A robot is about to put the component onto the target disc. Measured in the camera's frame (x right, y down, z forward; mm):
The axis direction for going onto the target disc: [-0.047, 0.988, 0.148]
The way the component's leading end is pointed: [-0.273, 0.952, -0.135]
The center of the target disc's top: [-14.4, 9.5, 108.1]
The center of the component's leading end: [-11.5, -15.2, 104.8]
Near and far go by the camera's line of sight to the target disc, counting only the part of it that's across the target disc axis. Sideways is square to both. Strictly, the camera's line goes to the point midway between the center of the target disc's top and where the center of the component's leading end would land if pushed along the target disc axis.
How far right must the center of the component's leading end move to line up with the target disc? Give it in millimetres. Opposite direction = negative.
-1.7

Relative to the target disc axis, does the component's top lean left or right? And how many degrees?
15 degrees right

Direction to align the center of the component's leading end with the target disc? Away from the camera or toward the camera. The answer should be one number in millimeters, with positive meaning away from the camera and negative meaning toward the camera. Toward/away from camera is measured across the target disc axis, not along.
-0.2

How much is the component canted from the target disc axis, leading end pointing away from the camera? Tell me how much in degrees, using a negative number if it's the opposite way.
-15
